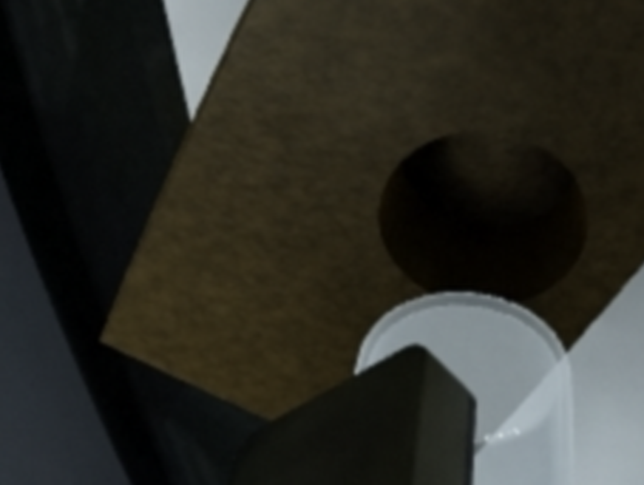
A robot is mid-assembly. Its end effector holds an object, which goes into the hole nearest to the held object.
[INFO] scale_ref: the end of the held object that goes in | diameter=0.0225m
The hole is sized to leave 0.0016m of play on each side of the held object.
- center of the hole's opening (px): (482, 223)
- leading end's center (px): (464, 370)
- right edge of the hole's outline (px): (587, 233)
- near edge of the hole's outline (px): (491, 131)
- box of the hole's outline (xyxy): [378, 131, 587, 305]
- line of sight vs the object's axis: 43.5 degrees
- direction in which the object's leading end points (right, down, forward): [0.09, -0.61, 0.78]
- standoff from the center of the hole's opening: 2.42 cm
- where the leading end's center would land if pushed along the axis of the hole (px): (477, 237)
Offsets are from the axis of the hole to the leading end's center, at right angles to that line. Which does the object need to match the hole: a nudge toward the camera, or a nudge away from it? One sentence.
It needs a nudge toward the camera.
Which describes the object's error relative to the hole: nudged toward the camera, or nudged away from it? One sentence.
It's nudged away from the camera.
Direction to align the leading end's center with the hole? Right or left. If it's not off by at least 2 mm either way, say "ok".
ok
